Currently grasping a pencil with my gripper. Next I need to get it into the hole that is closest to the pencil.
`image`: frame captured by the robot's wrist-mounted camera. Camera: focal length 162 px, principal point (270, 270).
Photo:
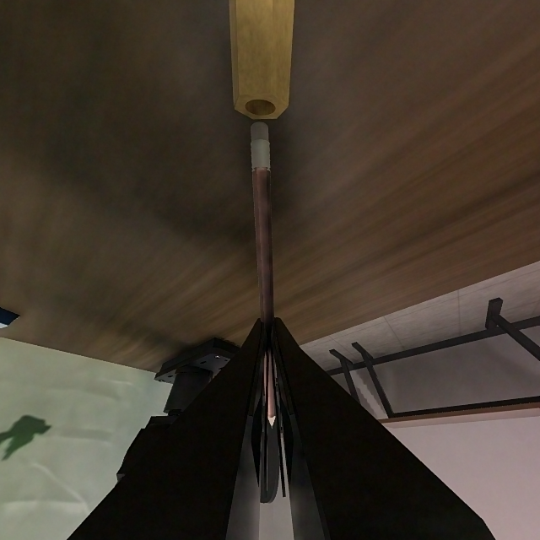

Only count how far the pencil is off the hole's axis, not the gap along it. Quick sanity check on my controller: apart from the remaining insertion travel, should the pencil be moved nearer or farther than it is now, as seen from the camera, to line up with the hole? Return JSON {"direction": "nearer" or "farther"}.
{"direction": "nearer"}

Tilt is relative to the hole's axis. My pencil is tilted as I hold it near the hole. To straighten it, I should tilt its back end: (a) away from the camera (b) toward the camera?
a

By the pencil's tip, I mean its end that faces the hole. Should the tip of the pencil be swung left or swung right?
It should be swung right.

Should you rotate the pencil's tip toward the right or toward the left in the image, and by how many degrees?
Toward the right, 3°
